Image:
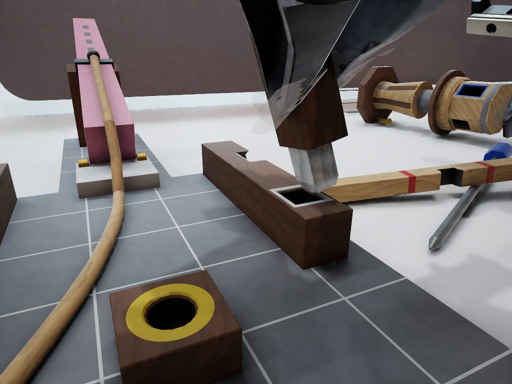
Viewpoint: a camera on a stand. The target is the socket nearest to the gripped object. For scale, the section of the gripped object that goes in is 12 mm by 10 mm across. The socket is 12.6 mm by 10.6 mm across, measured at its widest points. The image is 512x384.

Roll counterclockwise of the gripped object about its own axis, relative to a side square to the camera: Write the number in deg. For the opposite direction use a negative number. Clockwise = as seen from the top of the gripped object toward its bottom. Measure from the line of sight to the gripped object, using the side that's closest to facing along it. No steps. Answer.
31
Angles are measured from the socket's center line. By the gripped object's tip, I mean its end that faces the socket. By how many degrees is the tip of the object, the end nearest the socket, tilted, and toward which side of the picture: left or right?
16° to the right
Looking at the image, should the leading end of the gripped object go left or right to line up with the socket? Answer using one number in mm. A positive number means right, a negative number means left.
-6.3
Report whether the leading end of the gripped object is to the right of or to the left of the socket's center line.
Right
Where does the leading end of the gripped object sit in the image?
(318, 186)
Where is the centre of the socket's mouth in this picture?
(300, 194)
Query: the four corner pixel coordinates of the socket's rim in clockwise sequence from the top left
(277, 190), (303, 186), (324, 198), (296, 204)
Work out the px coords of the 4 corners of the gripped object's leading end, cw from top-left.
(300, 188), (320, 179), (337, 184), (317, 193)
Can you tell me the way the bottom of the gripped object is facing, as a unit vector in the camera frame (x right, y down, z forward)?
[0.27, 0.91, 0.32]
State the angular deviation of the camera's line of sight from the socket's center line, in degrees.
69
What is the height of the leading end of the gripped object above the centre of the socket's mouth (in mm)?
3.3
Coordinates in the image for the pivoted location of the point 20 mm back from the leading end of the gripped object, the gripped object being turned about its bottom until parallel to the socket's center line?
(323, 129)
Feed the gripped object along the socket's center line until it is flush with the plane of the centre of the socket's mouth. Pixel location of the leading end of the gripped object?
(318, 195)
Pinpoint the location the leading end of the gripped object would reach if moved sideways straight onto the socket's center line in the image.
(300, 186)
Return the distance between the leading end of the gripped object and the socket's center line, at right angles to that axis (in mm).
6.3
